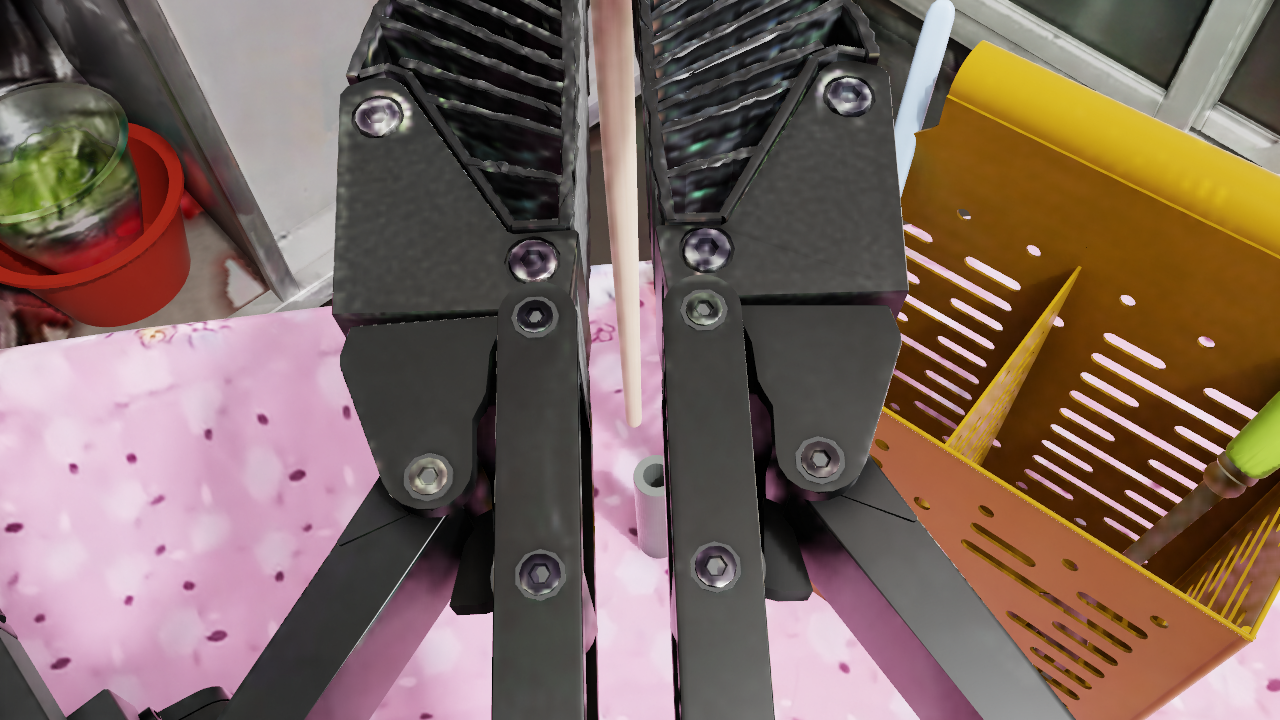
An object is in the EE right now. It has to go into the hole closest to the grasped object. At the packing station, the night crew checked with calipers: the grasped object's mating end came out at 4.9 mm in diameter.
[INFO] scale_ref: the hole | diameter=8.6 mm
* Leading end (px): (633, 421)
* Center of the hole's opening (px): (656, 475)
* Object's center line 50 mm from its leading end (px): (629, 341)
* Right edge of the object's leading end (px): (641, 421)
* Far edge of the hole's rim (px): (655, 463)
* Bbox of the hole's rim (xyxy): [643, 463, 670, 487]
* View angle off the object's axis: 24 degrees
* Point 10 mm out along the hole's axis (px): (655, 460)
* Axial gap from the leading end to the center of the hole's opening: 38.7 mm
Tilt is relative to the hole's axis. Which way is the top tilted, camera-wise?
Toward the camera.
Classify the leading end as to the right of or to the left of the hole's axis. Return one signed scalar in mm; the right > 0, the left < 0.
-6.0
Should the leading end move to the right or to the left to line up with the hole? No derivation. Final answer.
Right
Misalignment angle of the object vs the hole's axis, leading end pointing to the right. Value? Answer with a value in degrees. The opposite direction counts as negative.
-1
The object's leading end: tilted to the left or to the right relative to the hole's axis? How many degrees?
Left, 1 degree
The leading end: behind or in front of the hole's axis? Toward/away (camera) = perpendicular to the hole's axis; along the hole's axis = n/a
In front
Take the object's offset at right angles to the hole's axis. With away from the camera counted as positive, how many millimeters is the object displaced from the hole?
-2.0 mm
